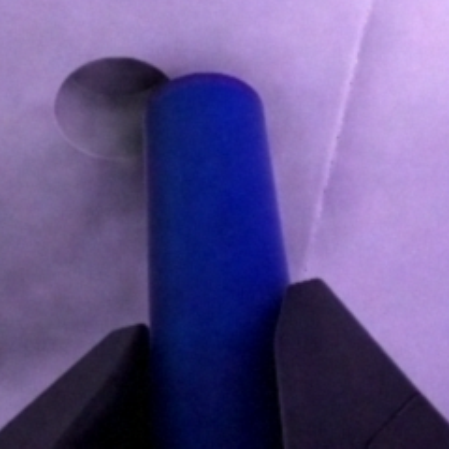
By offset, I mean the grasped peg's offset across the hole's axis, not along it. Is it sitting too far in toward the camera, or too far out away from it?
Too far in toward the camera
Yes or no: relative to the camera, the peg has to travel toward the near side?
No
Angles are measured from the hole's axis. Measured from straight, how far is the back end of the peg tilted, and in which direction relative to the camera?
8°, away from the camera
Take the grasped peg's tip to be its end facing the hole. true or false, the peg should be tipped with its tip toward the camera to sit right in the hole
false
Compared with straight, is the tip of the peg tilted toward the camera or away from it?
The tip is tilted 8° toward the camera.
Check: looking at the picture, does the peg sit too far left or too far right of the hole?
Too far right
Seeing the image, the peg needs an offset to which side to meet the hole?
The left
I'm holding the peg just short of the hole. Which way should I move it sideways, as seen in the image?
Left.
